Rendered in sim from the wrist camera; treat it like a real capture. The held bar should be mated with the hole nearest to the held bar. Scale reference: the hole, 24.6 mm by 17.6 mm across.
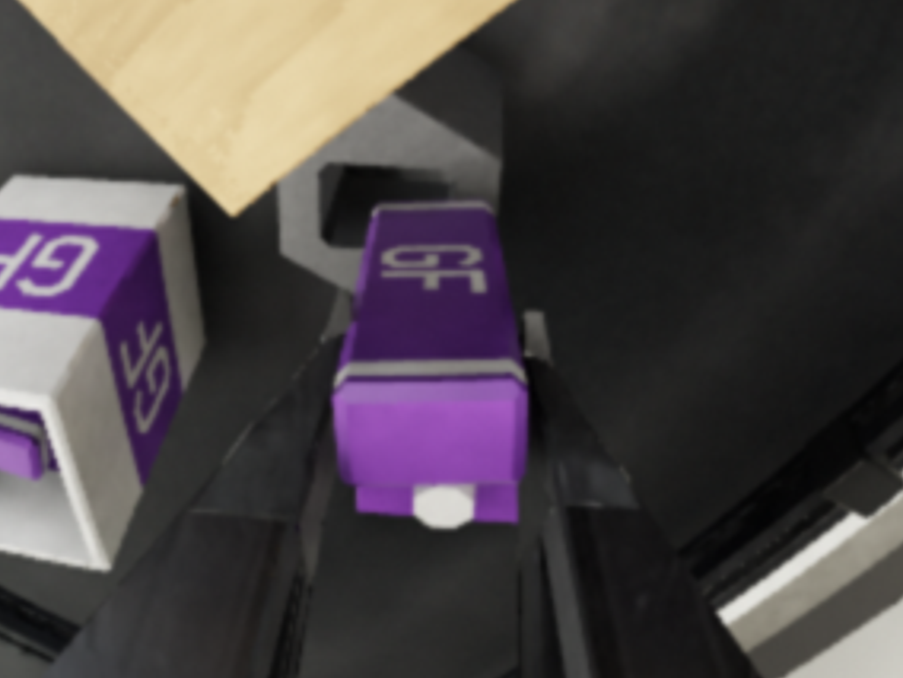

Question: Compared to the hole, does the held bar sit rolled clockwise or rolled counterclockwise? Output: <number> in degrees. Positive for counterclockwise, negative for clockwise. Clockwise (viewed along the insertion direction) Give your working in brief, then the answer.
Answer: Across its leading end, its midline runs from (375, 235) to (492, 232)
Matched to the hole, that would run from (375, 230) to (491, 236)
So it's rolled about 5° counterclockwise
Final answer: 5

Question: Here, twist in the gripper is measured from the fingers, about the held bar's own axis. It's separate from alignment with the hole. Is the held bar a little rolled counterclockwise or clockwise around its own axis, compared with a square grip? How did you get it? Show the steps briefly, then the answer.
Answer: Across its leading end, its midline runs from (375, 235) to (492, 232)
Square in the fingers, that would run from (375, 228) to (491, 239)
So it's rolled about 7° counterclockwise
Final answer: counterclockwise

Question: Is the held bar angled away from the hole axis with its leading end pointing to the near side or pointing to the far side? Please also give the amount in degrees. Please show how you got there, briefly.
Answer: If it were straight, the held bar would be seen about 31° from end-on
It's seen about 20° from end-on
Its tail end leans 31 - 20 = 11° to the near side, so its leading end points to the far side
Final answer: far side, 11 degrees

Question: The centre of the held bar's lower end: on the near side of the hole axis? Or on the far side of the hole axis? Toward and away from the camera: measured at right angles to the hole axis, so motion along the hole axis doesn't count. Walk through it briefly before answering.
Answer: Leading end at (433, 233), hole at (386, 210)
Gap along the axis ≈ 8.2 mm
Pushed straight in, it lands at (436, 210)
Its miss has a component of 8.8 px to the near side
Scale that way ≈ 4.84 px/mm
Offset = 8.8 / 4.84 = 1.8 mm
Final answer: near side

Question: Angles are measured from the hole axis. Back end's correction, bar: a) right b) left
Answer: b
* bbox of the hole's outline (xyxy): [318, 161, 457, 256]
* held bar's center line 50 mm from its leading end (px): (431, 377)
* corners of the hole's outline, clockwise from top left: (318, 161), (457, 171), (451, 256), (319, 246)
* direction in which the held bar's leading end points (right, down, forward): [0.01, -0.35, 0.94]
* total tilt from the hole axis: 12 degrees
